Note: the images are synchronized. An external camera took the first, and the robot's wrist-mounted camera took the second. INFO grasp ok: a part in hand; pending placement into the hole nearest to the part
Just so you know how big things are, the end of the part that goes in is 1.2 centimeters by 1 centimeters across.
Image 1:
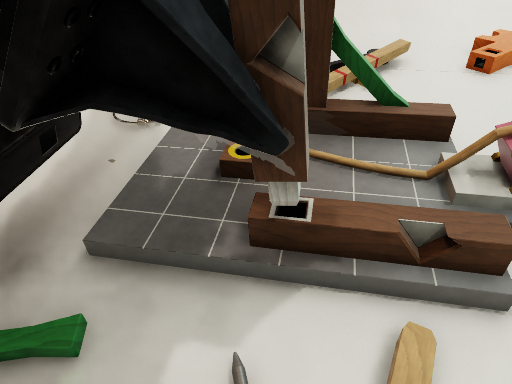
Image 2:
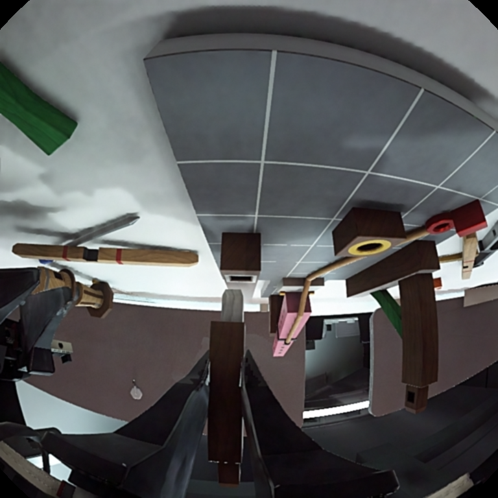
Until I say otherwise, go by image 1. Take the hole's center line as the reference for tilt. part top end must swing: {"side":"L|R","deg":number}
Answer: {"side":"R","deg":4.4}

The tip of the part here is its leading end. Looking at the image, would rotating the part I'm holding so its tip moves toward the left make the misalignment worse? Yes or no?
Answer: No

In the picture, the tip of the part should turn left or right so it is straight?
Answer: left

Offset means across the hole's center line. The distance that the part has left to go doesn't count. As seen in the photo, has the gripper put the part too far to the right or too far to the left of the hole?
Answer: It has put it too far to the left.

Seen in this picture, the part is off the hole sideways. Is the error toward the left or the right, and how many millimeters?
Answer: Toward the left, 2.6 mm

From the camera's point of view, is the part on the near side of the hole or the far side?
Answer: The near side.
